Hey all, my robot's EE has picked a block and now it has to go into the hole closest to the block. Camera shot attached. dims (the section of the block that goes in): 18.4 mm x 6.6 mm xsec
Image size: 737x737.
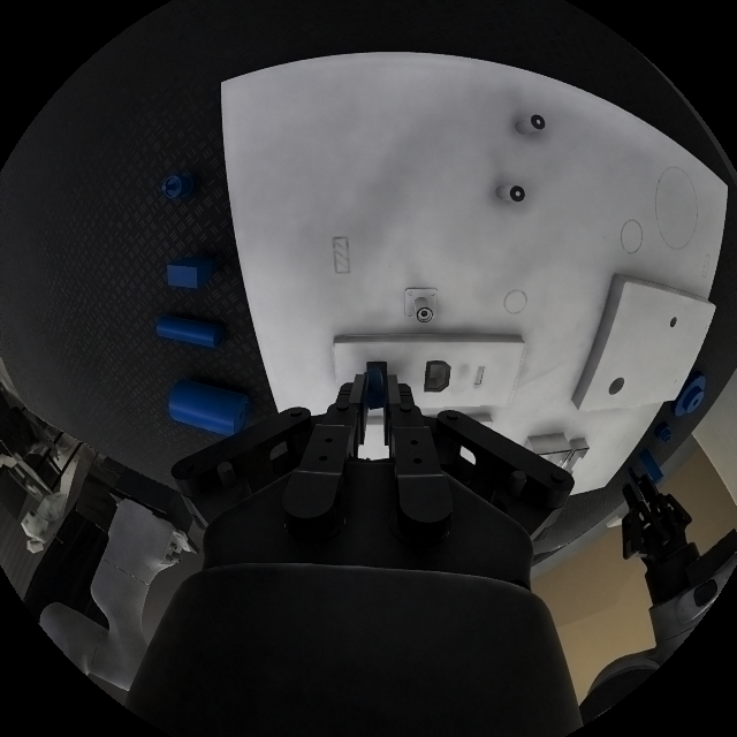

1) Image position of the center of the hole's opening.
(377, 378)

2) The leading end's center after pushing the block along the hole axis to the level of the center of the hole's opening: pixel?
(376, 378)

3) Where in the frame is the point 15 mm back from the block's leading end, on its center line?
(375, 391)

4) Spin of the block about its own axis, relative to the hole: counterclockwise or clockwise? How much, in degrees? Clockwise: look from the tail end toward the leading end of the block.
Counterclockwise, 11°

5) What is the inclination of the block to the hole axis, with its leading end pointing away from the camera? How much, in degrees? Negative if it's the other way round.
15

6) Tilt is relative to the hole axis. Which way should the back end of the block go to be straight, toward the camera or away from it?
Away from the camera, by 15°.

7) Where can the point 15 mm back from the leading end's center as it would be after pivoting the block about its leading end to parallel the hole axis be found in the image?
(375, 397)

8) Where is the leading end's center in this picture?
(376, 381)

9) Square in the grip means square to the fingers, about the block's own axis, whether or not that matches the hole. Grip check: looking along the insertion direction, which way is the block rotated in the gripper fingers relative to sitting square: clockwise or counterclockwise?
Counterclockwise

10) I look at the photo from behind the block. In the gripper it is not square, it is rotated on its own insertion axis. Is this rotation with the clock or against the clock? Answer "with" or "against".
against
